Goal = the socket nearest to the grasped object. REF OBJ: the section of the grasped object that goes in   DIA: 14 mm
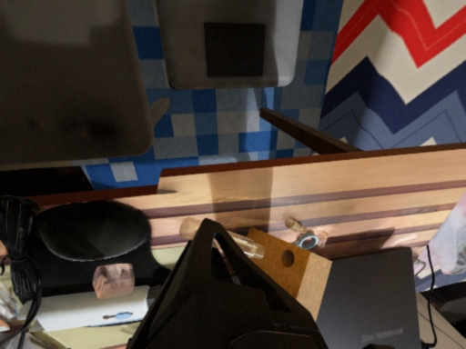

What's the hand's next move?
Shift the grasped object 3.3 mm toward the top of the picture and 1.5 mm to the near side. Then push it straight in.
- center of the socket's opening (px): (287, 258)
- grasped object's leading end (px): (260, 252)
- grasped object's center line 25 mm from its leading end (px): (236, 243)
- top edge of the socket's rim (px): (289, 249)
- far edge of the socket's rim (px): (281, 256)
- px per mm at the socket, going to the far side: 0.9
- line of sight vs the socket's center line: 42°
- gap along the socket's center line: 29.8 mm
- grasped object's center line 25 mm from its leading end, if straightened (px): (236, 243)
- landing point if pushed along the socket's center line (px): (285, 261)
